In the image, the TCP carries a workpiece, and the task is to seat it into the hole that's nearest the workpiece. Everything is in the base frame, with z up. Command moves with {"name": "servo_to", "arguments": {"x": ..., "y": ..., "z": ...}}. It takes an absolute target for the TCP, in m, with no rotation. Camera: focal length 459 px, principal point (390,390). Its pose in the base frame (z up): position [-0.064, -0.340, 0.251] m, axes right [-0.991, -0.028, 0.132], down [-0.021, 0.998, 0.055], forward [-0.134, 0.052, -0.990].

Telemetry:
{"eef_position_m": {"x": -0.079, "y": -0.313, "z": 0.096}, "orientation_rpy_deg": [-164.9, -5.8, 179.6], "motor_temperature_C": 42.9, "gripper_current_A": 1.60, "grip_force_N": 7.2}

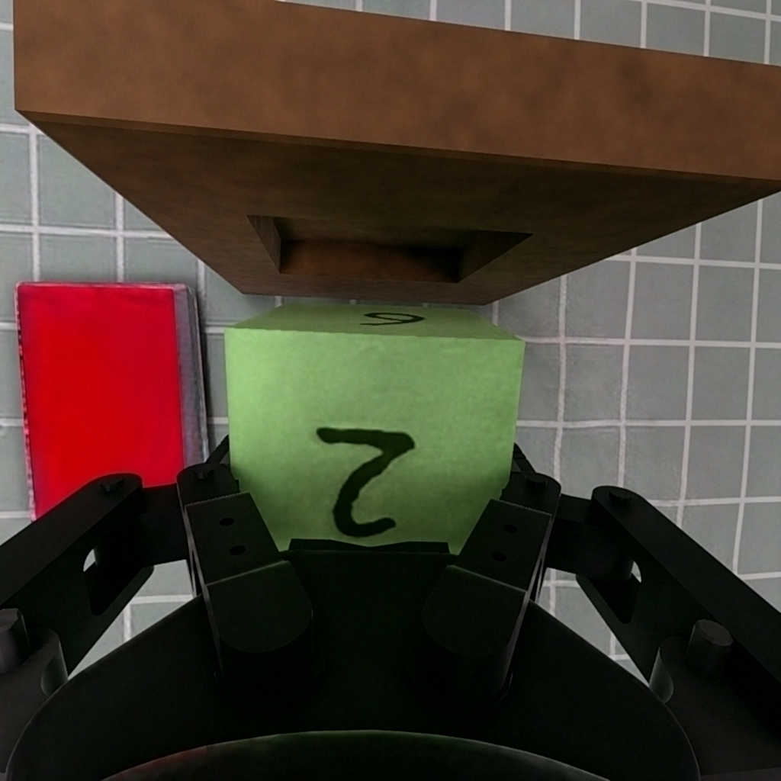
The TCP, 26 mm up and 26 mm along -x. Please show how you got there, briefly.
Now at {"x": -0.079, "y": -0.313, "z": 0.096}
Move by {"x": -0.026, "y": 0.000, "z": 0.026}
x: -0.079 - 0.026 = -0.105
y: -0.313 + 0.000 = -0.313
z: 0.096 + 0.026 = 0.122
=> {"name": "servo_to", "arguments": {"x": -0.105, "y": -0.313, "z": 0.122}}
